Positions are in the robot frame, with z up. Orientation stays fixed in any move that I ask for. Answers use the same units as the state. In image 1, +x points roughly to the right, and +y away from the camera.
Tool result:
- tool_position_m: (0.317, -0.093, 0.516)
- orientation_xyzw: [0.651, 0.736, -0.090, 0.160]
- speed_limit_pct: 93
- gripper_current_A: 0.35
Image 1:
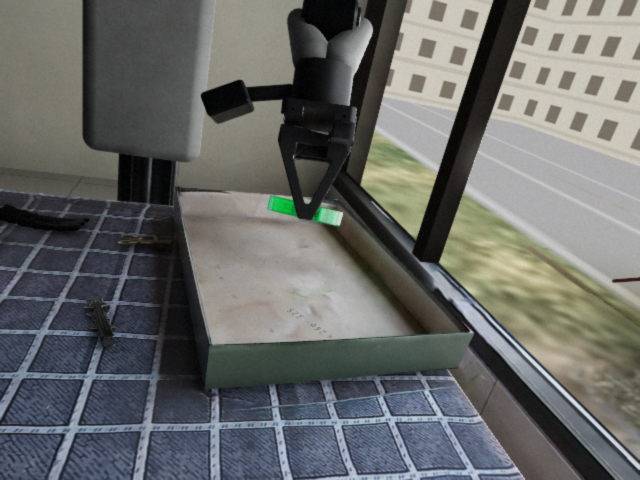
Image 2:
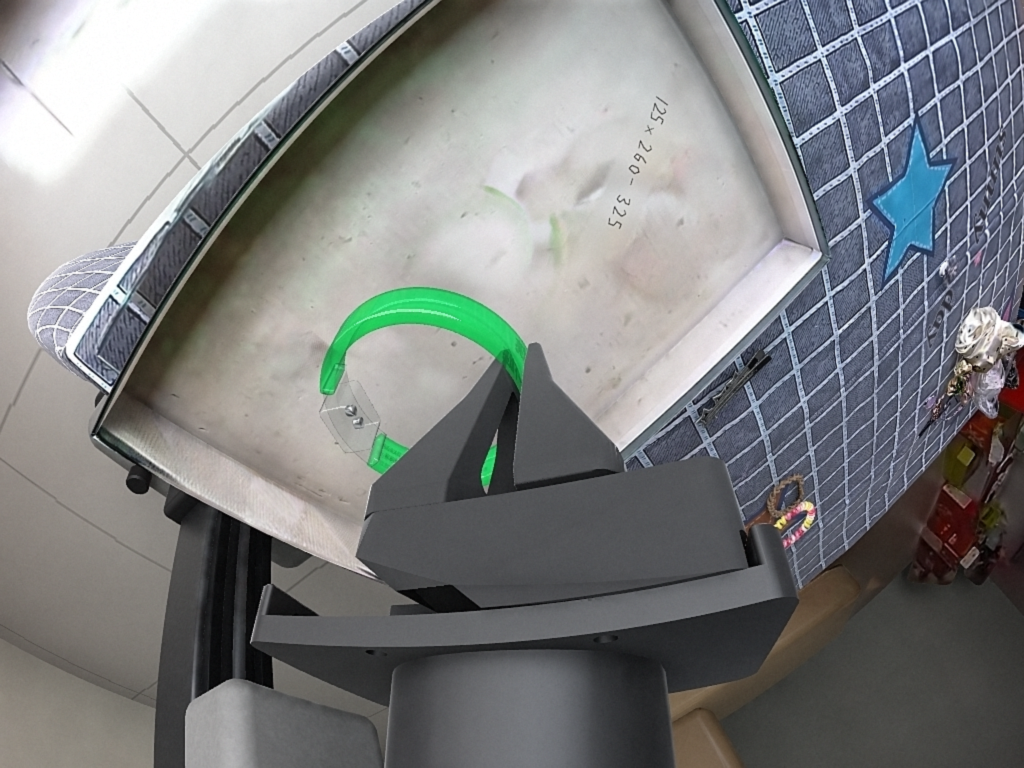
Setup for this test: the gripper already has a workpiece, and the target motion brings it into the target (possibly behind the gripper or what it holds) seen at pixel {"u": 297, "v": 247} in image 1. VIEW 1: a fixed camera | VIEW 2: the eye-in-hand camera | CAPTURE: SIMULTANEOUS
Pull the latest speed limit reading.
93%
